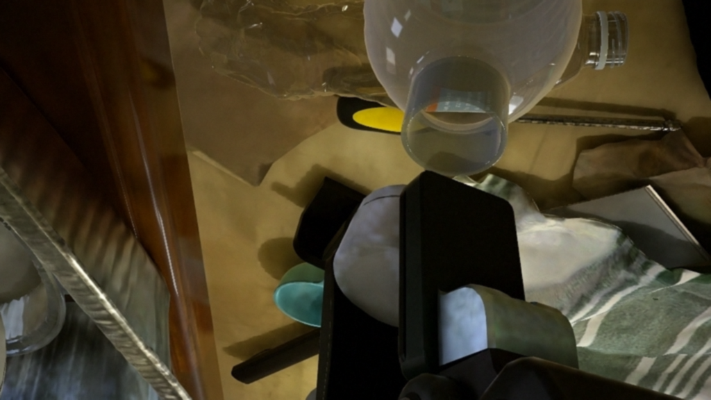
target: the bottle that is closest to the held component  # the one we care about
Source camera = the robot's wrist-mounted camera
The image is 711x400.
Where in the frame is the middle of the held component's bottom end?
[417, 232]

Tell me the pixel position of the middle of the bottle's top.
[452, 139]

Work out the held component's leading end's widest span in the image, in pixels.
128

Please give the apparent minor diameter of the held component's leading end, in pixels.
87

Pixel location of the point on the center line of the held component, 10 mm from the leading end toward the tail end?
[402, 268]

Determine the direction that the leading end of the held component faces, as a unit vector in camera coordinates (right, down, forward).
[0.35, -0.66, 0.67]

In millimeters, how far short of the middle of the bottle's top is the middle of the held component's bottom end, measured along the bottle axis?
33.4 mm

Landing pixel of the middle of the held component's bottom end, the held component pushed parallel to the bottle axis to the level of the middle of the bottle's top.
[435, 126]

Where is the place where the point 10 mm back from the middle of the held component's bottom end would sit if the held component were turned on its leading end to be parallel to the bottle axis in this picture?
[410, 272]

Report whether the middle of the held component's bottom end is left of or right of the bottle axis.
left

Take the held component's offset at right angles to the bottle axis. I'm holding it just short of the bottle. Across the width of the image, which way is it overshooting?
To the left.

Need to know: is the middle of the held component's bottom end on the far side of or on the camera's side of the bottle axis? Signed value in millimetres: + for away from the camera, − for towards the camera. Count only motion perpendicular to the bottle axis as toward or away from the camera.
-3.3

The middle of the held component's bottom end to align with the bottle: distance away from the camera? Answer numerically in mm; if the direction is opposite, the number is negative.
3.3

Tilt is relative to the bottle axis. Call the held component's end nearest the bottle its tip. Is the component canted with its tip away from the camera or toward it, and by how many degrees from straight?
Tip away from the camera, 3.1°

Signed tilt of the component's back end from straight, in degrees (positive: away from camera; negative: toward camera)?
-3.1°

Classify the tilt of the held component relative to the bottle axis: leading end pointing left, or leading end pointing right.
right

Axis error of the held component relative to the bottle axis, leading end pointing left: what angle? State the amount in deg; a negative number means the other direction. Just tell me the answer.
-9.3
